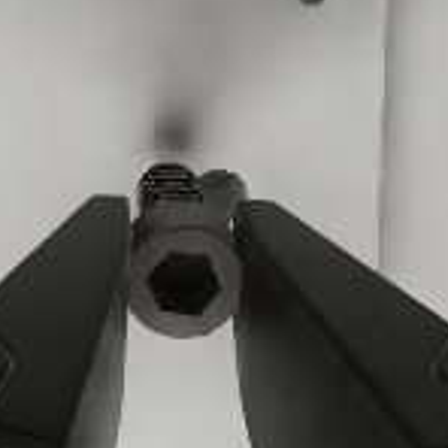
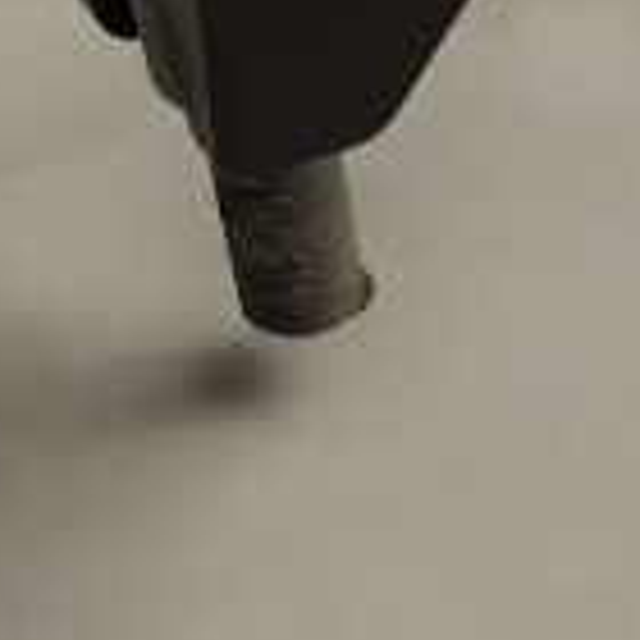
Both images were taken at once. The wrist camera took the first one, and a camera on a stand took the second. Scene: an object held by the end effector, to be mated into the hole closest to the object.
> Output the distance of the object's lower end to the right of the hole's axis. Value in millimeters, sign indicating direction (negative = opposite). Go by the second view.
-0.4
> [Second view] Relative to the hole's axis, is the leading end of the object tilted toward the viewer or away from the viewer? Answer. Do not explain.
Away
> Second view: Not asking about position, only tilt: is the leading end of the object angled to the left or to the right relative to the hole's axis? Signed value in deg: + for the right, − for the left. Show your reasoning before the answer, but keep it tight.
Leading end at [302, 297]
10 mm back along its center line: [280, 183]
If it were straight, that would be at [307, 168]
The difference has a component of 26.7 px to the left
At about 16.04 px/mm, that's 26.7 / 16.04 = 1.7 mm
Its back end leans asin(1.7 / 10) = 10° that way, so its leading end points to the right
=> 10
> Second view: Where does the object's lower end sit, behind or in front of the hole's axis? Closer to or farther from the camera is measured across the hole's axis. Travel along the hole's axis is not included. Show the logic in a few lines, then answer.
The second view: leading end at [302, 297], hole at [308, 285]
The first view: leading end at [168, 190], hole at [216, 199]
Let g be the gap along the axis, d the offset away from the second view's camera, and s the offset to the right in the second view
s ≈ -0.4 mm
In the second view it looks -0.8 mm out along the axis: 0.81 g + 0.59 d = -0.8
In the first view it looks -5.9 mm across the axis (right is positive): 0.7 d - 0.72 s = -5.9
Solving: g = 5.5 mm, d = -8.8 mm
=> In front
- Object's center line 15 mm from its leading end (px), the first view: [175, 234]
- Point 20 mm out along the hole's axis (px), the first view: [239, 289]
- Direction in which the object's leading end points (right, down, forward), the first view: [-0.02, -0.22, 0.98]
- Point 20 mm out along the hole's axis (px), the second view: [319, 32]
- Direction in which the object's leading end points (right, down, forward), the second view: [0.14, 0.65, 0.74]
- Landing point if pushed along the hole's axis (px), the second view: [299, 363]
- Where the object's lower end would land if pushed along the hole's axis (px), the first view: [164, 169]
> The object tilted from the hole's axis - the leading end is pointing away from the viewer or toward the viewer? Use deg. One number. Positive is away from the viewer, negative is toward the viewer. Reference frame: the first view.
13
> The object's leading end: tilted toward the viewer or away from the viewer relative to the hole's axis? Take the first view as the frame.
Away
